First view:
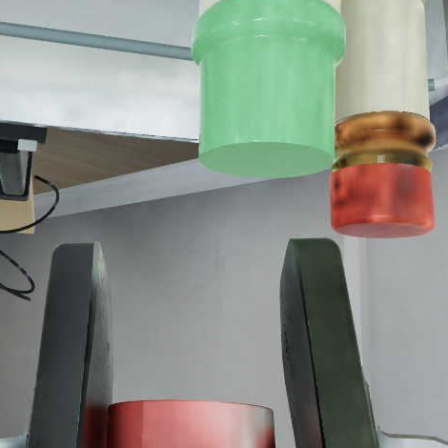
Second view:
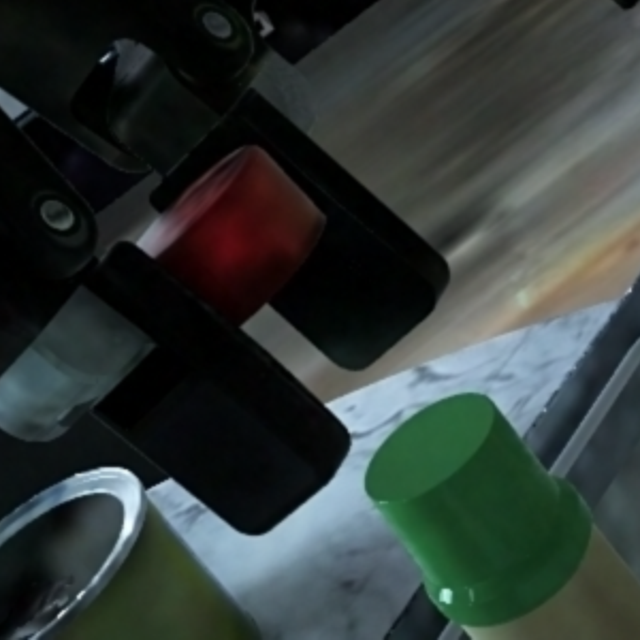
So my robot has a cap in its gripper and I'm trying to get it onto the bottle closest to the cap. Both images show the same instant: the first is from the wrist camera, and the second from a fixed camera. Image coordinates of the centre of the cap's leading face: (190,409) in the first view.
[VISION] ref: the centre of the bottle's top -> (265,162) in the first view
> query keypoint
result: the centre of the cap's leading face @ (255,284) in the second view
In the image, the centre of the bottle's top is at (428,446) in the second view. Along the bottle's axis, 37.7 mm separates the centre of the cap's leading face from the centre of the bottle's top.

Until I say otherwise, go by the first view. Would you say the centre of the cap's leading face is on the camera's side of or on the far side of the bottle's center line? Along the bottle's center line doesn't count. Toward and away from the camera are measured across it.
far side

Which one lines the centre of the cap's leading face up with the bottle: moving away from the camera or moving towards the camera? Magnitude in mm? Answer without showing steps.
towards, 2.0 mm

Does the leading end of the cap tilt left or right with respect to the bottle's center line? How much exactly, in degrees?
left, 2.1°

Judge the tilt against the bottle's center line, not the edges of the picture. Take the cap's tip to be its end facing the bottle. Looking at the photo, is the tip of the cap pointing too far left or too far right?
It's pointing too far left.

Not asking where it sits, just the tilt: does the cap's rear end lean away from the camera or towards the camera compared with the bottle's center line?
towards

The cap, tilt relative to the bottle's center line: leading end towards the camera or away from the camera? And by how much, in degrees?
away, 11.1°
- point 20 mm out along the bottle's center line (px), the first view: (264,290)
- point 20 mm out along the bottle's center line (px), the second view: (347,338)
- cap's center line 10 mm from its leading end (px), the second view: (199,228)
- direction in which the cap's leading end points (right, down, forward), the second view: [0.68, 0.69, 0.25]
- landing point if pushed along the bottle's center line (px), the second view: (418,496)
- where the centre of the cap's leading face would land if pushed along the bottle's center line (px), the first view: (198,164)

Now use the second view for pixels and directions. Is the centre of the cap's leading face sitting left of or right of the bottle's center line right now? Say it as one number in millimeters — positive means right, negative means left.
-5.1

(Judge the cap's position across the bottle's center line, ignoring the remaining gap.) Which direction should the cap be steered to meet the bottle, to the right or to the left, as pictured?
It should be steered to the right.
